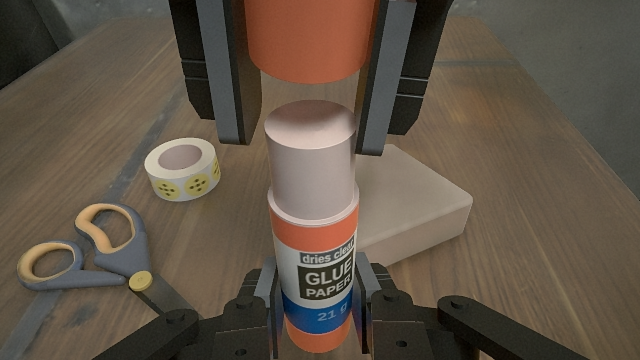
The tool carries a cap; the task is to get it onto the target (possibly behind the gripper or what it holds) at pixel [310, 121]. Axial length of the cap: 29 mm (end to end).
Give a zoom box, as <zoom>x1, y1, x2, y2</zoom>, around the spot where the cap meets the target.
<zoom>180, 0, 390, 210</zoom>
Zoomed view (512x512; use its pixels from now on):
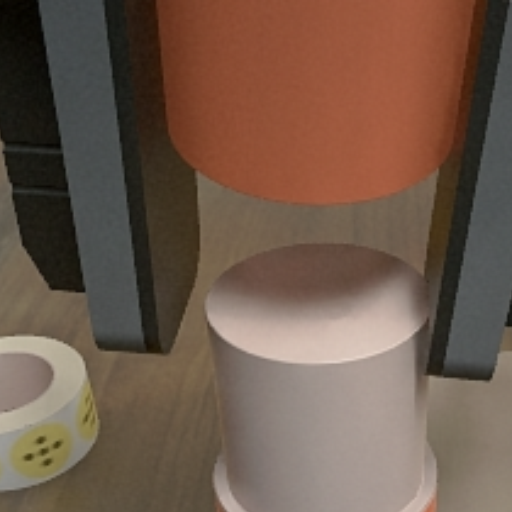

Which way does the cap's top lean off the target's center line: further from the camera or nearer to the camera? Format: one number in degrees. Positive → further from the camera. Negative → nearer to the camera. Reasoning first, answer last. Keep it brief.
If it were straight, the cap would be seen about 69° from end-on
It's seen about 60° from end-on
Its top leans 69 - 60 = 9° nearer to the camera, so its leading end points further from the camera
=> -9

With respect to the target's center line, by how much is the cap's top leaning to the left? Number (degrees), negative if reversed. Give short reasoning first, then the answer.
Leading end at [311, 122]
10 mm back along its center line: [315, 16]
If it were straight, that would be at [307, 10]
The difference has a component of 7.3 px to the right
At about 11.46 px/mm, that's 7.3 / 11.46 = 0.6 mm
Its top leans asin(0.6 / 10) = 3° that way, so its leading end points to the left
=> -3

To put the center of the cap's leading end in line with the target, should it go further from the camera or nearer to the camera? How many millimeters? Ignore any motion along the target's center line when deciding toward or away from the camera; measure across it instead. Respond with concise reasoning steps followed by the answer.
Leading end at [311, 122], target at [319, 296]
Gap along the axis ≈ 17.2 mm
Pushed straight on, it lands at [317, 281]
Its miss has a component of 15.4 px further from the camera
Scale that way ≈ 4.92 px/mm
Offset = 15.4 / 4.92 = 3.1 mm
=> 3.1 mm nearer

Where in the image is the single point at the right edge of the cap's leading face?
[452, 126]

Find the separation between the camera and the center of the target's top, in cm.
9.7 cm

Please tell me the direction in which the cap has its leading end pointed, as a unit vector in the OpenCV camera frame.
[-0.05, 0.65, 0.75]

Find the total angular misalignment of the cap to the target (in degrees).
10
